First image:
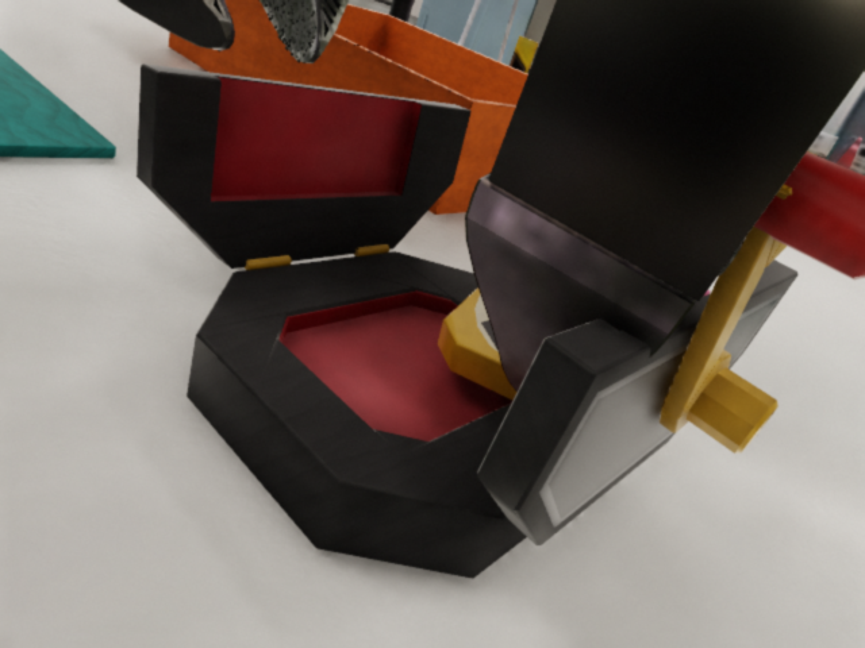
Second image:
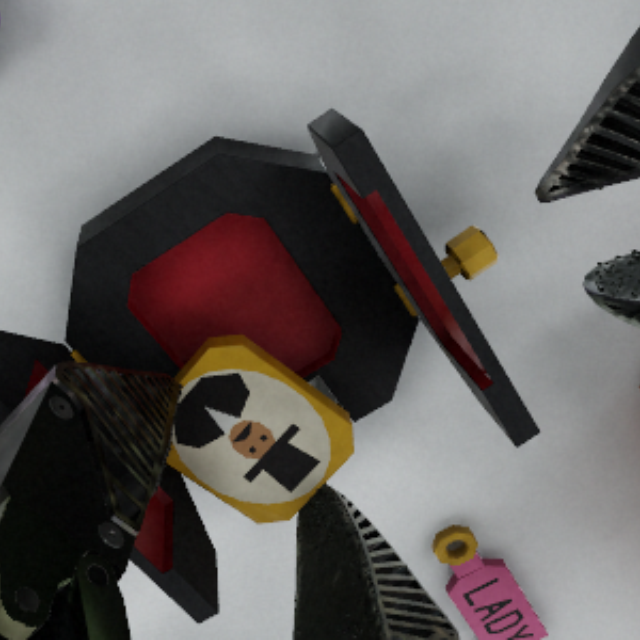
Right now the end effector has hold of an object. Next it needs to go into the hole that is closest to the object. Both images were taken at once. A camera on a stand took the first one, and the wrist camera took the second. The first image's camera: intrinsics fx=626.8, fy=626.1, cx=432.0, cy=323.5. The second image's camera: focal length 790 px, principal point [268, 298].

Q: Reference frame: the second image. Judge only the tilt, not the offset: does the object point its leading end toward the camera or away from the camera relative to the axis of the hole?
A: away
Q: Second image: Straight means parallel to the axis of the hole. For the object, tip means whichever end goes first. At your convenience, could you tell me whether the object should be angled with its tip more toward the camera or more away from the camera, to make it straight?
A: Toward
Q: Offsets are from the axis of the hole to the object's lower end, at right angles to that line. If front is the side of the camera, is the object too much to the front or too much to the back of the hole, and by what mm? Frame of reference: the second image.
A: Too much to the back, 29.4 mm.
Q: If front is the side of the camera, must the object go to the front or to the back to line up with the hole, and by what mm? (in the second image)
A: To the front, 29.4 mm.
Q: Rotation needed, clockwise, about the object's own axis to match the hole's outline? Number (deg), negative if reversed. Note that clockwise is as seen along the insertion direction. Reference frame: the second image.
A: 17
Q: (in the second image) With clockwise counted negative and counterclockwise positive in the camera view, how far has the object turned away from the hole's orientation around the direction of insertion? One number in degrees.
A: +17°
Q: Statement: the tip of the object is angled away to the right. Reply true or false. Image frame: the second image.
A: true
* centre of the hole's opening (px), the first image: [421, 350]
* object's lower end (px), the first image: [549, 344]
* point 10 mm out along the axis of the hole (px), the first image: [436, 308]
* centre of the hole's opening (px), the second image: [237, 319]
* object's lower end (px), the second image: [249, 425]
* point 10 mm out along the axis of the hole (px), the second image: [241, 340]
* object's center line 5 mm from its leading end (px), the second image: [250, 435]
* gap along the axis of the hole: 4.3 mm
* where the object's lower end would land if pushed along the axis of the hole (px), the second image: [248, 415]
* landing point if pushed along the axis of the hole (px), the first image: [542, 360]
